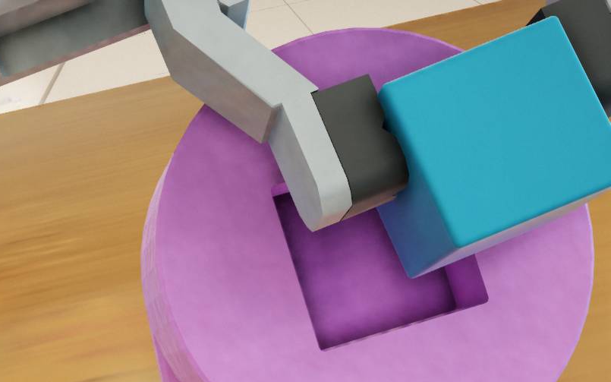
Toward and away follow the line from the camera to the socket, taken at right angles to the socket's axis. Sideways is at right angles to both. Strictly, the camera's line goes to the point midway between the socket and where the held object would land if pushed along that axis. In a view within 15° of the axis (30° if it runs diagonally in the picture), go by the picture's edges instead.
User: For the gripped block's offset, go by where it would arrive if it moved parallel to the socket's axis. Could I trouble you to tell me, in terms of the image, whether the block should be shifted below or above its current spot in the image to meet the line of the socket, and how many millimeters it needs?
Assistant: Below, 4.5 mm
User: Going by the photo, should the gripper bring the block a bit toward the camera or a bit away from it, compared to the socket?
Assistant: A bit toward the camera, 15.0 mm.
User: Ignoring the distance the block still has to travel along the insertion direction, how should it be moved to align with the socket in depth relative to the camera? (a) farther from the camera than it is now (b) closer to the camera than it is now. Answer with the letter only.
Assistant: b
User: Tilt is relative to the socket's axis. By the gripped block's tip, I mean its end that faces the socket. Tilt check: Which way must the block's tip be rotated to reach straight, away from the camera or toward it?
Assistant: The tip must be rotated 4.7° toward the camera.
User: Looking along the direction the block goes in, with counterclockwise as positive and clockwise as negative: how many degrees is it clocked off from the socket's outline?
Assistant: 5.5°
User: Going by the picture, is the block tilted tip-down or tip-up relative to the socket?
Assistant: tip-down
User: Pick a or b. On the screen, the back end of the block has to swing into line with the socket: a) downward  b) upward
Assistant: a
